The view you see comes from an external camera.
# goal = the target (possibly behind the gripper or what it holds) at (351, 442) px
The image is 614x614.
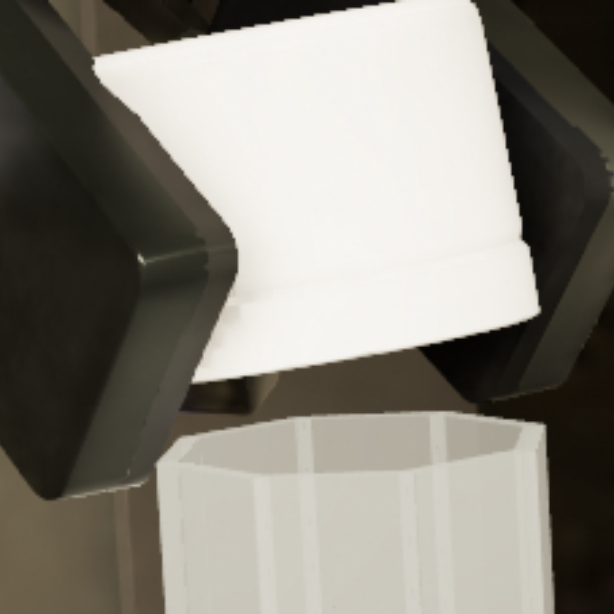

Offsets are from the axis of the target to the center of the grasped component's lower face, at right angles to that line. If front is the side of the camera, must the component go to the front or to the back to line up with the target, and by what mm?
To the front, 2 mm.
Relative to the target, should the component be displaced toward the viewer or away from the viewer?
Toward the viewer
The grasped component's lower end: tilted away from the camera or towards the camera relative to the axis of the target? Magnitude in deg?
6° towards
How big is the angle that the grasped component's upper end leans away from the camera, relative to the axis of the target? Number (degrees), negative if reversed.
6
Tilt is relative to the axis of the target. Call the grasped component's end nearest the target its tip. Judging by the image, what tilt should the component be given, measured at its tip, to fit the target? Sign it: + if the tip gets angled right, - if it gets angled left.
-7°
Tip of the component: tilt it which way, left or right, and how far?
7° to the left
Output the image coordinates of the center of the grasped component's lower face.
(303, 355)
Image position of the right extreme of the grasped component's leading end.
(541, 315)
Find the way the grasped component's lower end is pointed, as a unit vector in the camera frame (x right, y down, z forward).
[0.17, 0.98, 0.04]
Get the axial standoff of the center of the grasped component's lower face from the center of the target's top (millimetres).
6
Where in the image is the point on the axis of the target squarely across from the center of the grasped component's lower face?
(347, 357)
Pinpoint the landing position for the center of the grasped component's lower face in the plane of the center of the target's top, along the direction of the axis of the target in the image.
(307, 439)
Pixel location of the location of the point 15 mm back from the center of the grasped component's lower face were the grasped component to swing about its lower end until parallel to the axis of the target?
(290, 129)
